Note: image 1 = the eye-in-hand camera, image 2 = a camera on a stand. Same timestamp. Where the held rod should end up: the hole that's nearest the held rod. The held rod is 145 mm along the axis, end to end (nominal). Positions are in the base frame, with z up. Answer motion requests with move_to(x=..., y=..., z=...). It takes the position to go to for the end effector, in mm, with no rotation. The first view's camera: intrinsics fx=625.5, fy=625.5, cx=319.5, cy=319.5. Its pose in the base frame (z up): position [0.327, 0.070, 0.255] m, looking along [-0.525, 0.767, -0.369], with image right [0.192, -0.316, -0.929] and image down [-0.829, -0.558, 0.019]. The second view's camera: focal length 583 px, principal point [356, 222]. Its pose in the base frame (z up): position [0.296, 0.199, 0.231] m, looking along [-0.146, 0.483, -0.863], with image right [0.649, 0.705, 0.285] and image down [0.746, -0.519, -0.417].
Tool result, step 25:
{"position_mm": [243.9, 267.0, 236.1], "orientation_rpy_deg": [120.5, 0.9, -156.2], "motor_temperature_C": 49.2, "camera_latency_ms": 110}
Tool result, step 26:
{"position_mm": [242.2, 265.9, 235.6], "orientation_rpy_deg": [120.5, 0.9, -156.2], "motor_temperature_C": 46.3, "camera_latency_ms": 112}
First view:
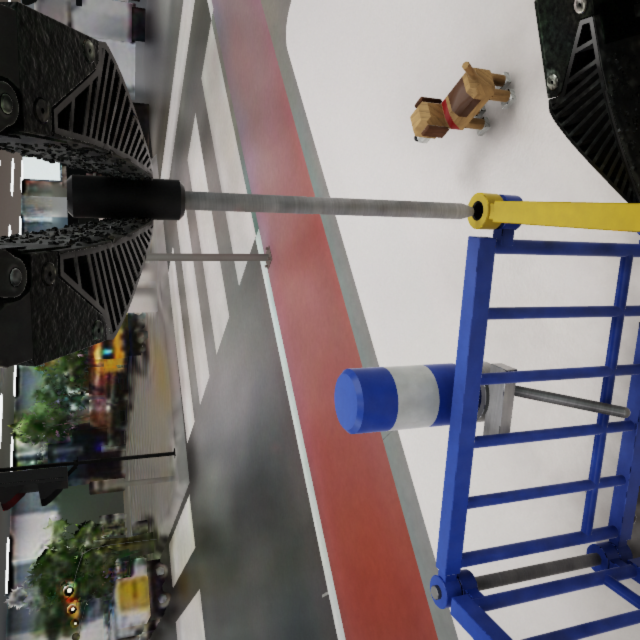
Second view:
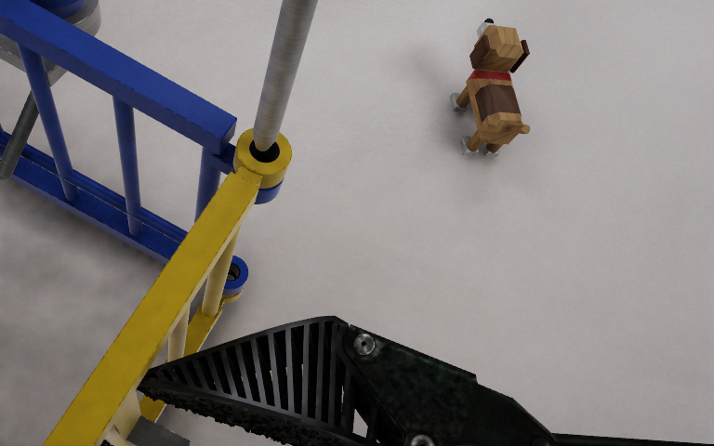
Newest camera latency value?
112 ms
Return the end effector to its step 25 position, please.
move_to(x=243.9, y=267.0, z=236.1)
